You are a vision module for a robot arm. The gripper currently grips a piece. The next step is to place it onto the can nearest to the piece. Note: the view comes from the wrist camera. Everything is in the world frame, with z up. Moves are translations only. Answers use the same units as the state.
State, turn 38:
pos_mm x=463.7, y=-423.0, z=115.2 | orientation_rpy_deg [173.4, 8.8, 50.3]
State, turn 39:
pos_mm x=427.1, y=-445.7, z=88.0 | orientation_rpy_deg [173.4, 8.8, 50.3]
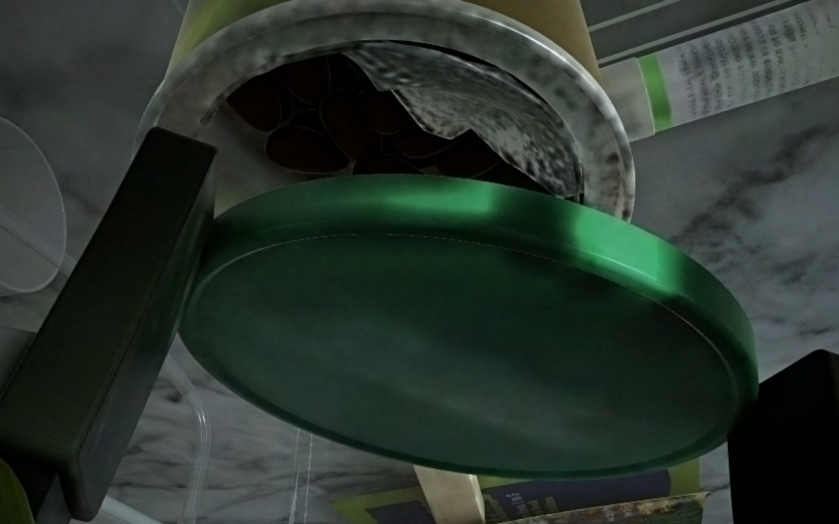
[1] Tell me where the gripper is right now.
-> x=427.1, y=-445.7, z=88.0

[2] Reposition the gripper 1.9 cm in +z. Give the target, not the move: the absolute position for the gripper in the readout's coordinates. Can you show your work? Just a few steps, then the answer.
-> Now at x=427.1, y=-445.7, z=88.0
Move by x=0.0, y=0.0, z=19.0
x: 427.1 + 0.0 = 427.1
y: -445.7 + 0.0 = -445.7
z: 88.0 + 19.0 = 107.0
So: x=427.1, y=-445.7, z=107.0

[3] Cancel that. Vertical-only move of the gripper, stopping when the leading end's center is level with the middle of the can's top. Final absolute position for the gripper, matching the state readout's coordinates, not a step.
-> x=427.1, y=-445.7, z=61.9
